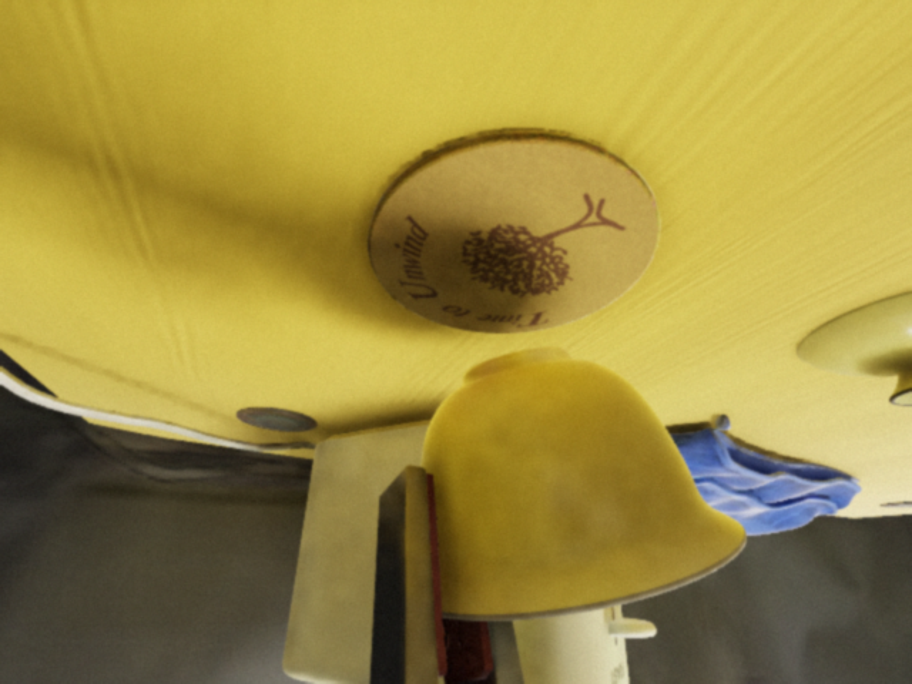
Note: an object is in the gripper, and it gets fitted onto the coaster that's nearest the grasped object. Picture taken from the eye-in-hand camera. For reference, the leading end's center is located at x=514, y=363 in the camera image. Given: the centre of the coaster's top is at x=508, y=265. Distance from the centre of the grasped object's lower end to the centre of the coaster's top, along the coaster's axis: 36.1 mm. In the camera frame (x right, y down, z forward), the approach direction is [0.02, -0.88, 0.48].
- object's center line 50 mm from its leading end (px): x=557, y=530
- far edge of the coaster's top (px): x=512, y=334
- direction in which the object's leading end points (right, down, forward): [-0.21, -0.94, 0.27]
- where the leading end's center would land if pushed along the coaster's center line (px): x=509, y=272
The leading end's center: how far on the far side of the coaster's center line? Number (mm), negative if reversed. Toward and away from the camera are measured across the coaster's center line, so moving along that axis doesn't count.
3.9
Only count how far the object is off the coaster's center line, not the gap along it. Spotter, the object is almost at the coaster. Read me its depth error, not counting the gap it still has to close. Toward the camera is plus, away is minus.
-3.9 mm
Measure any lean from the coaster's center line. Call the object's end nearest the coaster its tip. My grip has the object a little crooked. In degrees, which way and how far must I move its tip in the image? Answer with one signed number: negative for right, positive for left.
-11.5°
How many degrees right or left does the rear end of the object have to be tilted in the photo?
11.5° left.
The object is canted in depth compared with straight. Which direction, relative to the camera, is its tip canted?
Toward the camera
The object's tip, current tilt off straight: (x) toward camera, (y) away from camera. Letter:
x
